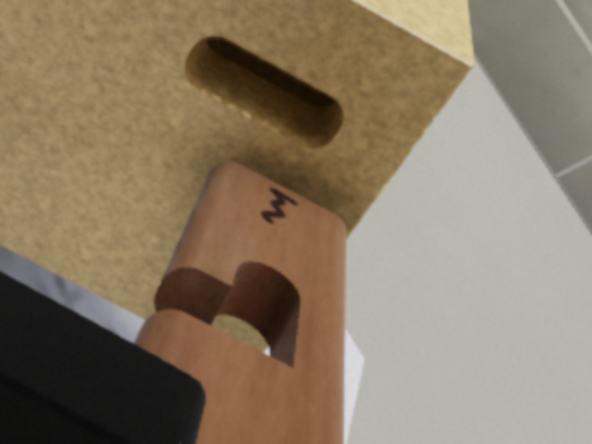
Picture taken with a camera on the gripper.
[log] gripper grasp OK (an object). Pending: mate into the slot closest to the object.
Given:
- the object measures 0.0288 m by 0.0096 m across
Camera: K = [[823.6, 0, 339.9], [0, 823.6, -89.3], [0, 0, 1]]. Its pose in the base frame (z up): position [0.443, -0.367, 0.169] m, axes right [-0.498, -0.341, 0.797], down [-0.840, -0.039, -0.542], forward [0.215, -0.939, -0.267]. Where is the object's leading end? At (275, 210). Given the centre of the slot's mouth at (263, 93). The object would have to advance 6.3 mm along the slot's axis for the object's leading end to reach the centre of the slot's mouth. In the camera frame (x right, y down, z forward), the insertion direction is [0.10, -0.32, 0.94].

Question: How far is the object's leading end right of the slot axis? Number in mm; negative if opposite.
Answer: +8.3
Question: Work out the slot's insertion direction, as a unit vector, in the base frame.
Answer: [0.42, -0.91, 0.00]
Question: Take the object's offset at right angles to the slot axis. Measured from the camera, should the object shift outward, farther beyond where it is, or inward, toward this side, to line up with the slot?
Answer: Inward
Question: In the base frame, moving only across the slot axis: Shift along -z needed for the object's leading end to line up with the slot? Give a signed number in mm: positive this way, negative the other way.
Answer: -10.6
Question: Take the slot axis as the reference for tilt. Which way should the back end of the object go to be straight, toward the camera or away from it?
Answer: Away from the camera, by 15.1°.
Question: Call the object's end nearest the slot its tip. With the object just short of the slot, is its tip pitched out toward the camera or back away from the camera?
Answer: Back away from the camera
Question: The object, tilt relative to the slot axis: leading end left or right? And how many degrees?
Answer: Left, 0.6 degrees
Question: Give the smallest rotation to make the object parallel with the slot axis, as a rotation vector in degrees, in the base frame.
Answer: [-11, -5, 9]
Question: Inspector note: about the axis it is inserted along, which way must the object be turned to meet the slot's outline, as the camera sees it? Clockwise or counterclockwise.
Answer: clockwise
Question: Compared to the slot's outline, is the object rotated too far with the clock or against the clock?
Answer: against
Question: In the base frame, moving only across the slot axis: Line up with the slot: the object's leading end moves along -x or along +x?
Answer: +x
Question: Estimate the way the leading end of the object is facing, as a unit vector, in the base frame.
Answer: [0.27, -0.94, -0.21]
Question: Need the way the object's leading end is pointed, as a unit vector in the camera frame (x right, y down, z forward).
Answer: [0.01, -0.08, 1.00]
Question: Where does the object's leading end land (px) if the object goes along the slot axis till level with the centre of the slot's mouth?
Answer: (280, 189)
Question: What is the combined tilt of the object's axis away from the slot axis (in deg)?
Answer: 15.2 degrees
